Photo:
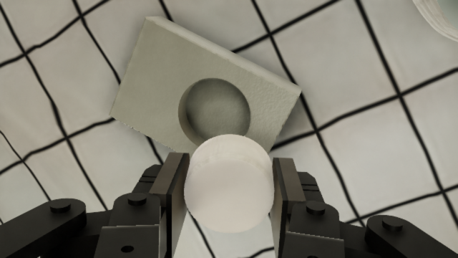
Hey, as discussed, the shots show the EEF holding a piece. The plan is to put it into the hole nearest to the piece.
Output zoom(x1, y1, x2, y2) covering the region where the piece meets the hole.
zoom(130, 38, 350, 258)
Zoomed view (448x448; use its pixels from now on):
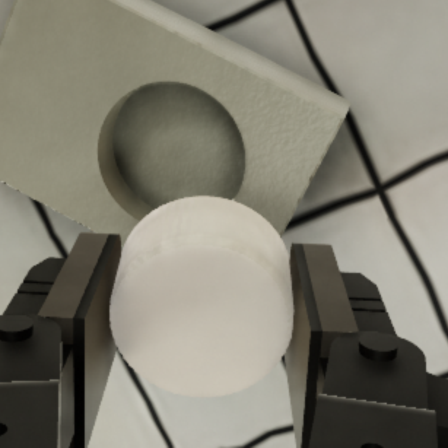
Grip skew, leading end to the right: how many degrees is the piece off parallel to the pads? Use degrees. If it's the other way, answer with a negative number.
0
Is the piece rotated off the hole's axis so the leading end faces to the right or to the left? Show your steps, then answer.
Leading end at (204, 275)
10 mm back along its center line: (202, 302)
If it were straight, that would be at (191, 295)
The difference has a component of 10.6 px to the right
At about 5.69 px/mm, that's 10.6 / 5.69 = 1.9 mm
Its back end leans asin(1.9 / 10) = 11° that way, so its leading end points to the left
Answer: left
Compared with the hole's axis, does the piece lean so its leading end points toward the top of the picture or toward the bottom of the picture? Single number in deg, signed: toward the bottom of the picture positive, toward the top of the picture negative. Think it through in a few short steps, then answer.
Leading end at (204, 275)
10 mm back along its center line: (202, 302)
If it were straight, that would be at (191, 295)
The difference has a component of 5.7 px toward the bottom of the picture
At about 5.42 px/mm, that's 5.7 / 5.42 = 1.1 mm
Its back end leans asin(1.1 / 10) = 6° that way, so its leading end points toward the top of the picture
Answer: -6
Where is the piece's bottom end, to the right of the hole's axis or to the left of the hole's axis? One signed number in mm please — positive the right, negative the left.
13.8
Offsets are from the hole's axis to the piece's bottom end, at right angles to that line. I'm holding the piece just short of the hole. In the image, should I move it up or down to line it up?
up
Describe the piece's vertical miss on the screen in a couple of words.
Too far down
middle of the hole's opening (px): (170, 157)
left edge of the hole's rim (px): (97, 153)
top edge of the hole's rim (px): (169, 81)
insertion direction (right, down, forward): [0.23, -0.26, 0.94]
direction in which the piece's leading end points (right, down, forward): [0.04, -0.37, 0.93]
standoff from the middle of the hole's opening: 27.7 mm
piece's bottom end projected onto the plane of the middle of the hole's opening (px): (233, 228)
